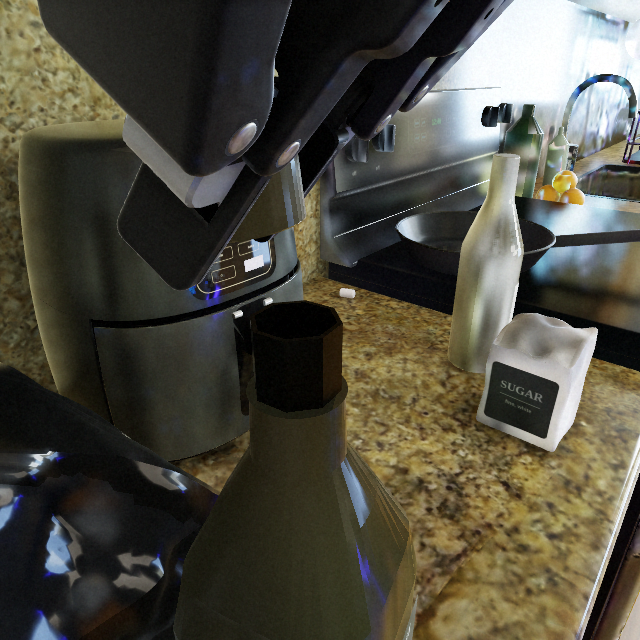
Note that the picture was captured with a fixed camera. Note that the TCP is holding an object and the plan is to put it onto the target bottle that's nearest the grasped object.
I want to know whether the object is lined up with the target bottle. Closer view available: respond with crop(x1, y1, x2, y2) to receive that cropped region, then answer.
crop(70, 100, 430, 460)
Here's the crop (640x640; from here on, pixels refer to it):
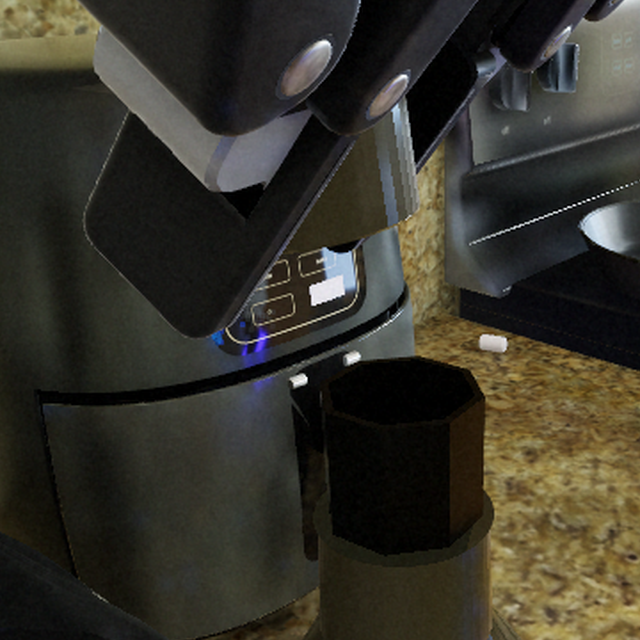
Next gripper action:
Tilt the object's upper end 7° to the right and 2° nearer to the camera, pivoting on its bottom. Move the object 12.9 mm to the right and 7.0 mm further from the camera. Then guide it straight on.
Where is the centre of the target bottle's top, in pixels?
x=400, y=389
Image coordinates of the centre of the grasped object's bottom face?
x=302, y=222
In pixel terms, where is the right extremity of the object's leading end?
x=420, y=205
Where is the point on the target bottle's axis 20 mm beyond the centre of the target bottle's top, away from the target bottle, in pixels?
x=397, y=268
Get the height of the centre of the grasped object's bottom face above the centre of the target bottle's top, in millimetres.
29.2
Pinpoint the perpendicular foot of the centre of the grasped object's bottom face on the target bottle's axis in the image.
x=395, y=206
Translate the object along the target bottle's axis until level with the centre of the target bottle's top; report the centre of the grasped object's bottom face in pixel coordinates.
x=316, y=414
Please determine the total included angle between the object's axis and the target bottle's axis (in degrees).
7
